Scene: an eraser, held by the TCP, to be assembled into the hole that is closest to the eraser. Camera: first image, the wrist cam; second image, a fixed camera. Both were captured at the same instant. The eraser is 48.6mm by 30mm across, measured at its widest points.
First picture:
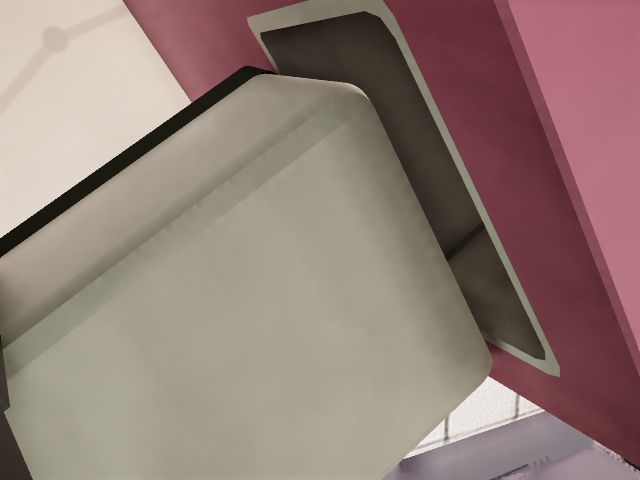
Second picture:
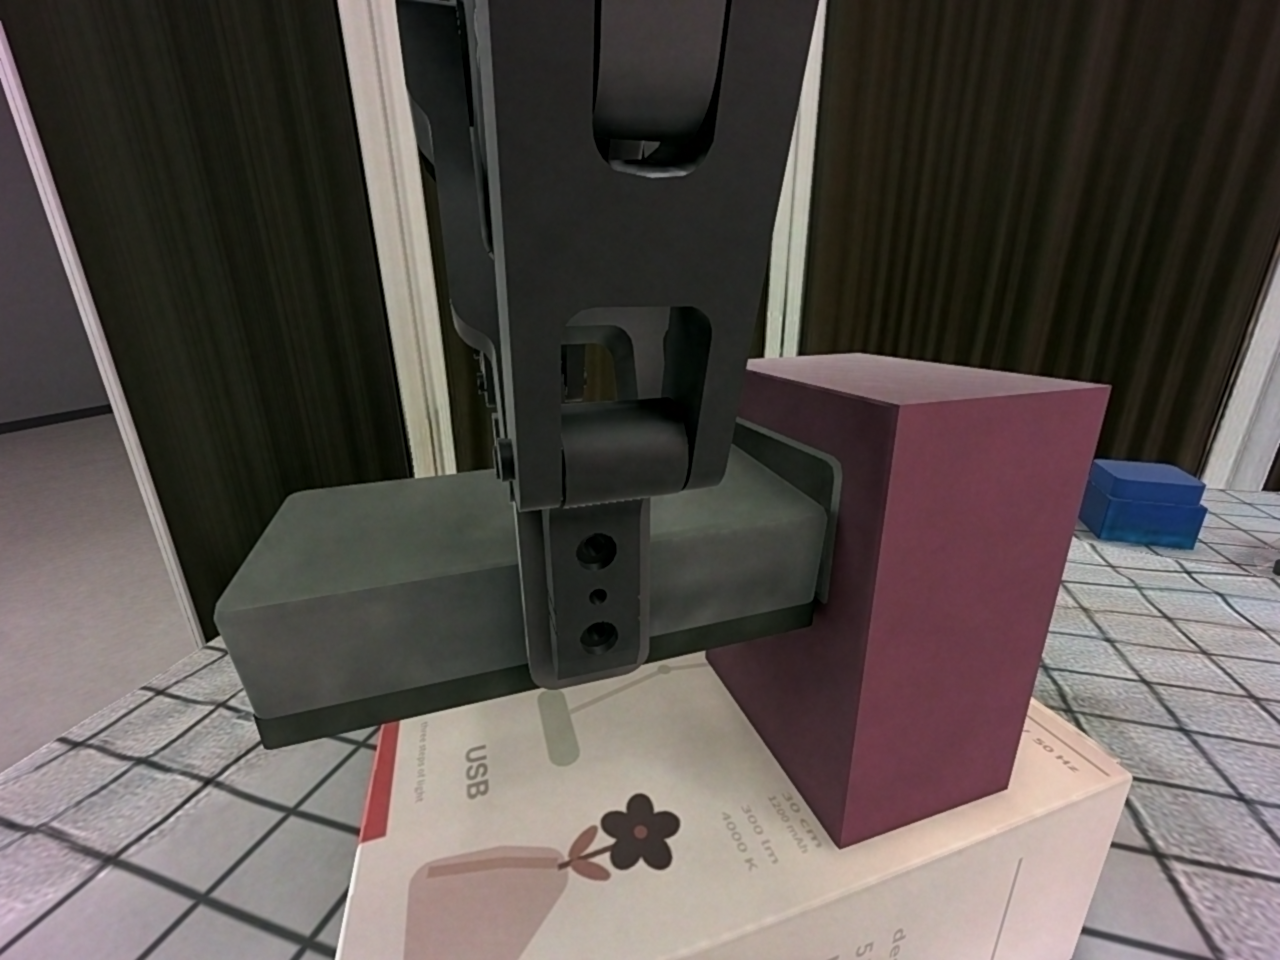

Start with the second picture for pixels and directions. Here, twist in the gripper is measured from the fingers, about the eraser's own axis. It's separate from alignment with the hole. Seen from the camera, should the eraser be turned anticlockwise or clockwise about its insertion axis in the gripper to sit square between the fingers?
Anticlockwise
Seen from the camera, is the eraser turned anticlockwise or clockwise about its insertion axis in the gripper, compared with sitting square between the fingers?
Clockwise
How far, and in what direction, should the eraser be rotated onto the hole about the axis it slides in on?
5 degrees counterclockwise
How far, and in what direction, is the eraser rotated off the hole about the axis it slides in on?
5 degrees clockwise
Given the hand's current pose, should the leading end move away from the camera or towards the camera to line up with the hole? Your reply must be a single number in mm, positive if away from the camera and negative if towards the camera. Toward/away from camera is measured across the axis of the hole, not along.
1
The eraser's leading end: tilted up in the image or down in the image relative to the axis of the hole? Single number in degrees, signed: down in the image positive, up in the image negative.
-1
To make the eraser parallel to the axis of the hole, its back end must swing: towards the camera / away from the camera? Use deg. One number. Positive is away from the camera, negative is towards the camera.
-1
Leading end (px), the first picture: (378, 212)
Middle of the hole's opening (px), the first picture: (400, 193)
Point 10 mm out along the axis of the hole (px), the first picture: (343, 241)
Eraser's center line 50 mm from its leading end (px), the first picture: (78, 459)
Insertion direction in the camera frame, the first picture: [0.75, -0.62, 0.23]
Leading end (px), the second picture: (770, 523)
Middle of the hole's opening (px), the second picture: (769, 496)
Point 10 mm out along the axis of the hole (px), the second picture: (734, 500)
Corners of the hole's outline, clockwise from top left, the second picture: (728, 418), (835, 464), (822, 595), (724, 517)
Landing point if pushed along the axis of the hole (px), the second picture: (775, 522)
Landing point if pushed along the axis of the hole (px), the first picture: (386, 206)
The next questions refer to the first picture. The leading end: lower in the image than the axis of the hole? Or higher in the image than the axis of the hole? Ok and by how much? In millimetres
0 mm
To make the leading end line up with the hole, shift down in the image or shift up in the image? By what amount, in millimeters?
0 mm
